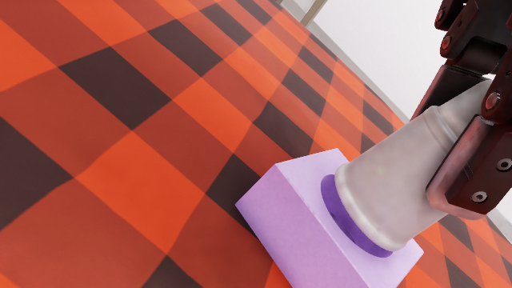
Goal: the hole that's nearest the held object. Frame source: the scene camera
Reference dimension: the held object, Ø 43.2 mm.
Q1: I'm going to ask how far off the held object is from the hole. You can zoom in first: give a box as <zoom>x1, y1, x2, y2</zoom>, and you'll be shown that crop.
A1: <zoom>260, 88, 460, 288</zoom>
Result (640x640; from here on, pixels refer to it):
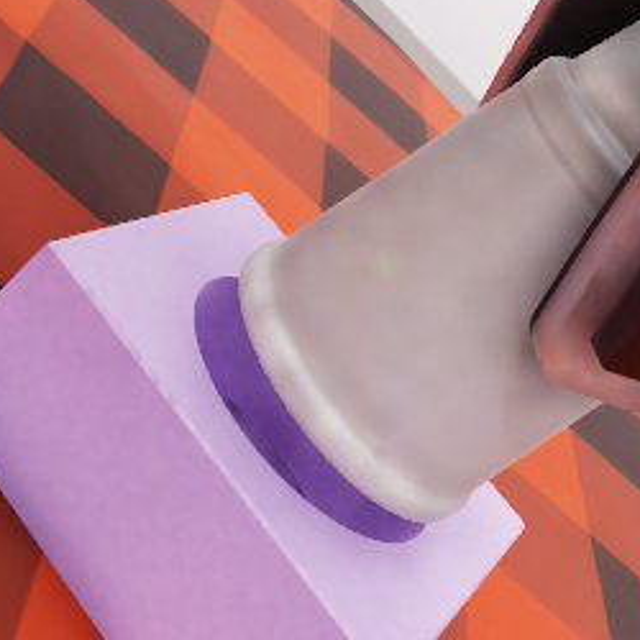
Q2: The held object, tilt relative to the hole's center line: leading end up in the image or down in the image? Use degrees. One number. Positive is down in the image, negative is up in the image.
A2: -4
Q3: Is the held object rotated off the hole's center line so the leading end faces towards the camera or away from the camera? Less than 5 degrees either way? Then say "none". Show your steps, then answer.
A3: If it were straight, the held object would be seen about 66° from end-on
It's seen about 68° from end-on
Its rear end leans 68 - 66 = 2° away from the camera, so its leading end points towards the camera
Answer: none
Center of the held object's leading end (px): [344, 382]
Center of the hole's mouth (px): [313, 402]
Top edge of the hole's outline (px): [211, 280]
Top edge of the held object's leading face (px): [250, 254]
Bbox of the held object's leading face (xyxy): [234, 253, 450, 525]
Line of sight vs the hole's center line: 65 degrees
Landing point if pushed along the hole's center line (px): [316, 405]
